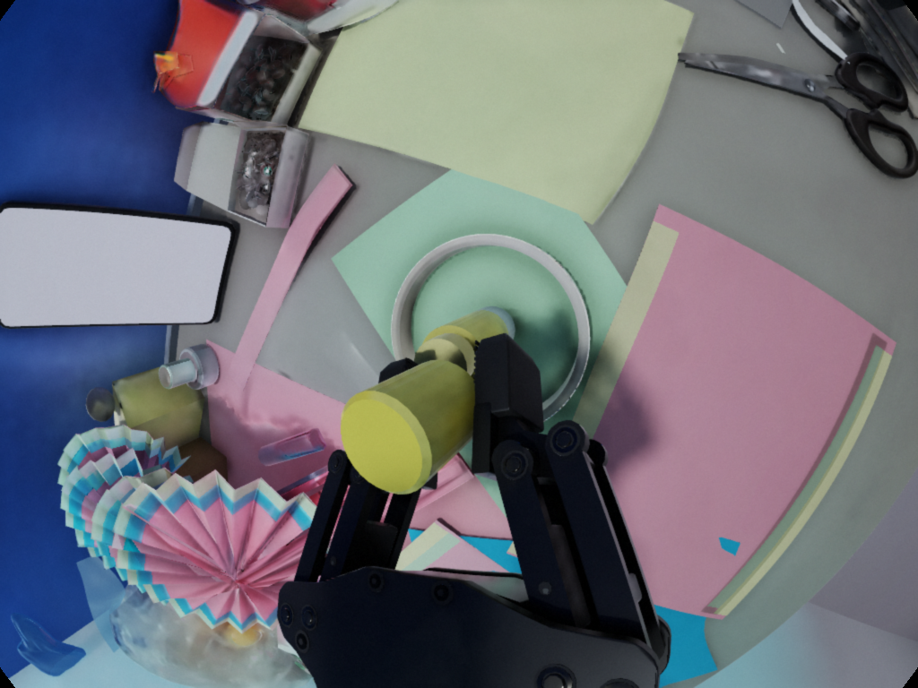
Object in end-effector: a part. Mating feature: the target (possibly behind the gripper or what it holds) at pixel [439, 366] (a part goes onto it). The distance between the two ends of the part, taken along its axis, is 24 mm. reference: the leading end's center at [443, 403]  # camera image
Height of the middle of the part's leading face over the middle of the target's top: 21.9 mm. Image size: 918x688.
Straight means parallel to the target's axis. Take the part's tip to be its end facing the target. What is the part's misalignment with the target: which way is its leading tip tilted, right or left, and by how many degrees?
Right, 9 degrees

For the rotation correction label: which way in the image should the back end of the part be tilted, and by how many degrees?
Right, 9°

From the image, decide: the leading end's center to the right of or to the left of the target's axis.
Right

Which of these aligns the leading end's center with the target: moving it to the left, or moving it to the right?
Left

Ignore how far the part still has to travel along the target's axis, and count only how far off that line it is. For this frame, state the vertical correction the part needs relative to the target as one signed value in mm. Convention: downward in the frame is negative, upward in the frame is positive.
+2 mm

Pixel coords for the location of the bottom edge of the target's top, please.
[440, 393]

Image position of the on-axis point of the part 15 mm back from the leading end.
[406, 428]

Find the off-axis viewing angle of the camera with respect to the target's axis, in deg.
26

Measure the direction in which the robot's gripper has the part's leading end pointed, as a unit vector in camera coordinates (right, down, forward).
[0.45, -0.20, 0.87]

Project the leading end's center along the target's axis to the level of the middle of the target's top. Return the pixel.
[470, 377]

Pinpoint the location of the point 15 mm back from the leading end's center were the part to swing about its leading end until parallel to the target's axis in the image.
[416, 430]
